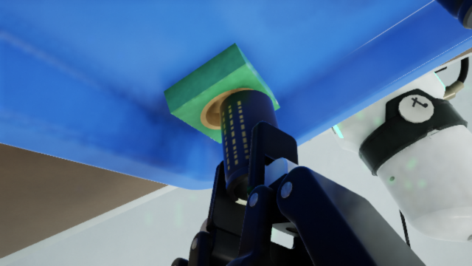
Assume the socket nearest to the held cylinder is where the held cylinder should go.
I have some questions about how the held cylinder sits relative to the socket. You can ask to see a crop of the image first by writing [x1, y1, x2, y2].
[170, 40, 310, 180]
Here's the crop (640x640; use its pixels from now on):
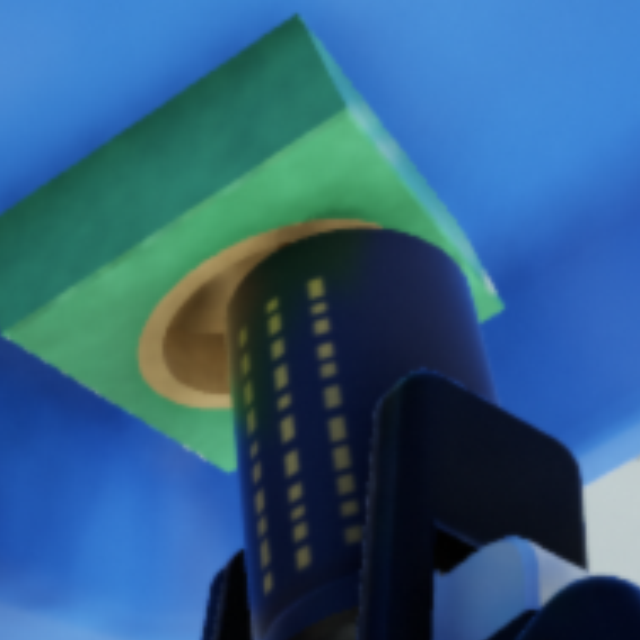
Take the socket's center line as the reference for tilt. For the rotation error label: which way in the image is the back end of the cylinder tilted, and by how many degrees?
Left, 12°
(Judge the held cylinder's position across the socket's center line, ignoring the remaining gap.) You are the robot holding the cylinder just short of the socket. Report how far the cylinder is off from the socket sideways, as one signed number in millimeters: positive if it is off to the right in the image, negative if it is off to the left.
+8.0 mm
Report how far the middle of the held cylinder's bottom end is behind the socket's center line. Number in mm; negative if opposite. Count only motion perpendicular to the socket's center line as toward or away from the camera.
-5.1
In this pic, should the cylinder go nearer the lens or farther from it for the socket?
Farther
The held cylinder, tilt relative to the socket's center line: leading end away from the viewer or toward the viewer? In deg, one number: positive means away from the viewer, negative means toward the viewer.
13
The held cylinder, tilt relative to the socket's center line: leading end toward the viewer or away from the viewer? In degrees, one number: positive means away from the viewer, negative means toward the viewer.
13
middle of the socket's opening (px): (280, 320)
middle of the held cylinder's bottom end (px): (348, 315)
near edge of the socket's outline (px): (247, 256)
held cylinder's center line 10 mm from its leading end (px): (358, 375)
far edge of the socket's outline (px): (307, 375)
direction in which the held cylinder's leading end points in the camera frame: [-0.10, -0.76, 0.64]
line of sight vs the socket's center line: 57°
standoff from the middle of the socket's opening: 6.7 mm
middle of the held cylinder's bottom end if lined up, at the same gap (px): (298, 361)
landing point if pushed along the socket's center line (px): (328, 274)
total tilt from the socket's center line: 17°
